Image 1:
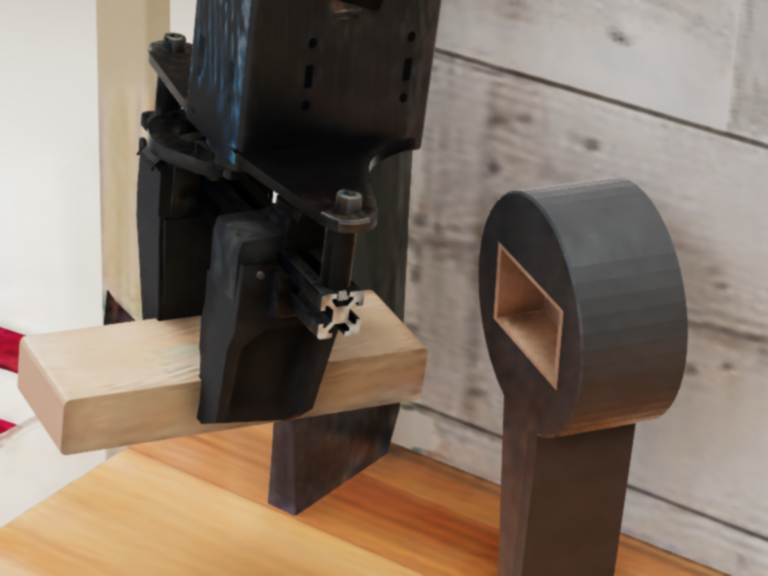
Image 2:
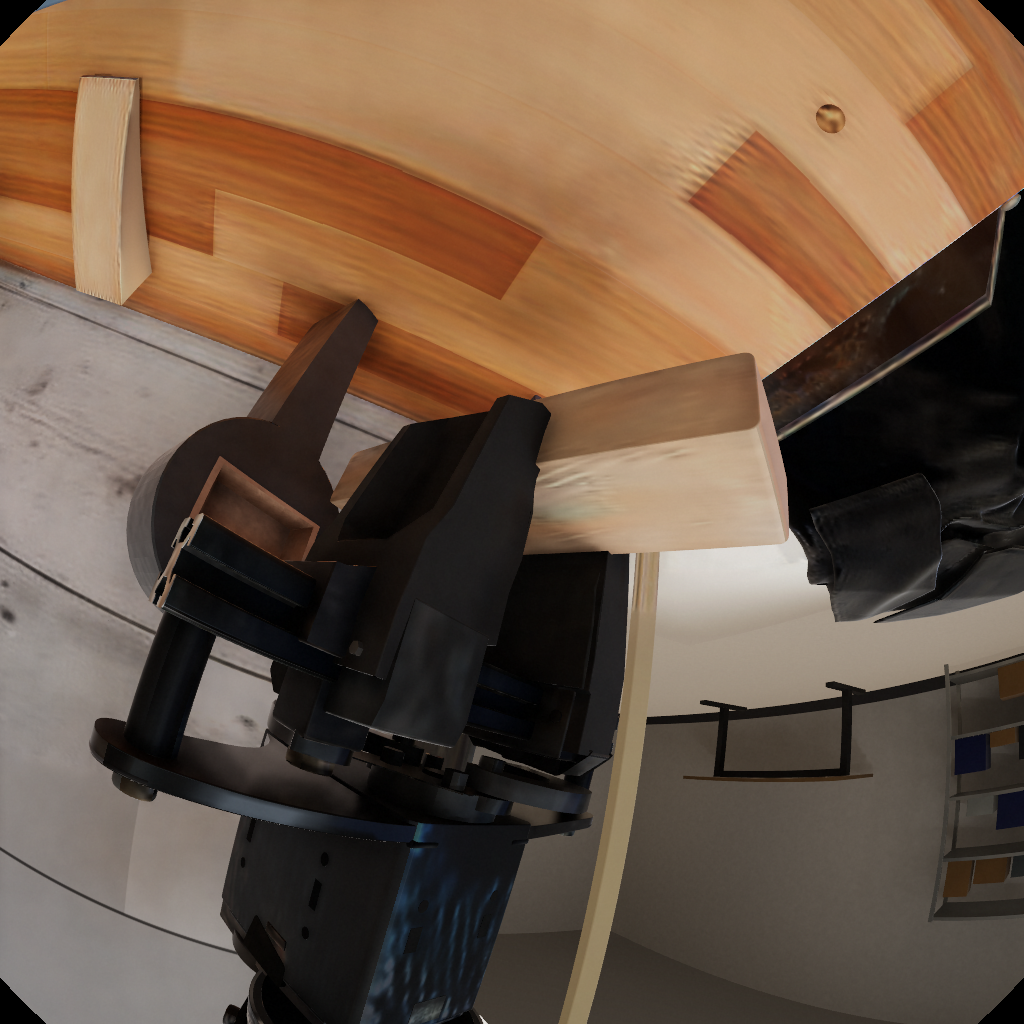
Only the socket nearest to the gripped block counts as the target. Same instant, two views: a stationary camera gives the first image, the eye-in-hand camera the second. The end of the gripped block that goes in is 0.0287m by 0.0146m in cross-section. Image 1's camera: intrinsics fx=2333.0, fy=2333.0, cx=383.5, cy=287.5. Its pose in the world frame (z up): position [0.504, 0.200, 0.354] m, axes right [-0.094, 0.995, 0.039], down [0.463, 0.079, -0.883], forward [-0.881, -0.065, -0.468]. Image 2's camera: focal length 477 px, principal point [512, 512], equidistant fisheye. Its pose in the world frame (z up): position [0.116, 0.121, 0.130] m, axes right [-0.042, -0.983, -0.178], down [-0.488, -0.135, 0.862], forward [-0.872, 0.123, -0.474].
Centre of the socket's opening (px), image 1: [527, 314]
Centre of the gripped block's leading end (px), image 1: [398, 343]
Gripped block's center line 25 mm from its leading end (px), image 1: [304, 357]
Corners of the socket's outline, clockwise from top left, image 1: [501, 248], [559, 311], [553, 382], [496, 317]
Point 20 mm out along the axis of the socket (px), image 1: [448, 326]
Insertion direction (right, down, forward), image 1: [0.93, -0.14, 0.34]
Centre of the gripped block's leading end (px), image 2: [381, 509]
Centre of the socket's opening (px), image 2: [257, 528]
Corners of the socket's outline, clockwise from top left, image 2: [223, 463], [314, 527], [291, 587], [191, 529]
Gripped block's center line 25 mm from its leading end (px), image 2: [451, 498]
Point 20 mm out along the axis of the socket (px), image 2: [299, 521]
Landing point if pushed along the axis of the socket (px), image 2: [323, 517]
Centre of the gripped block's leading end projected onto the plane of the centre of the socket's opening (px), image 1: [492, 328]
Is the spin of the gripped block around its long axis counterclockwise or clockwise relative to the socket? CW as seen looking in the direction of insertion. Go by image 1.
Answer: Clockwise
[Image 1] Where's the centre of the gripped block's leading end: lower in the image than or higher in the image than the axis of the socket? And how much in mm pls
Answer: 2.0 mm lower
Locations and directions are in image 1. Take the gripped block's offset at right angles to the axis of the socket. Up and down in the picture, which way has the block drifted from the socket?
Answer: Down
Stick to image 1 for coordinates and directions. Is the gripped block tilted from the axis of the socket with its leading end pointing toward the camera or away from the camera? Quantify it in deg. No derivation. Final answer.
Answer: 7° away
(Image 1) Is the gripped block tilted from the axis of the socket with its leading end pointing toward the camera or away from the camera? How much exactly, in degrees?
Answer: 7° away
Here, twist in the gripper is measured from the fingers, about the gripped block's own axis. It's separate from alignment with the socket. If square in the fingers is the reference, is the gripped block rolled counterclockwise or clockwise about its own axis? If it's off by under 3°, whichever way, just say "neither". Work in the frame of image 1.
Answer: neither
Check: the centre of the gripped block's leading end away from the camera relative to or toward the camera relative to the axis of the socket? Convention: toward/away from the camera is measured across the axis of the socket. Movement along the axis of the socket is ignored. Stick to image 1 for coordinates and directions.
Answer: Away
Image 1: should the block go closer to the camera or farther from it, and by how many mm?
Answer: closer to the camera, 22.4 mm
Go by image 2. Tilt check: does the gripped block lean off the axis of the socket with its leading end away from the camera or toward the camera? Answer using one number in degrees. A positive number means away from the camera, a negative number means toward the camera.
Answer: 7
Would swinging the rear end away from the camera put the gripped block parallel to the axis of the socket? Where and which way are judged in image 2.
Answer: Yes
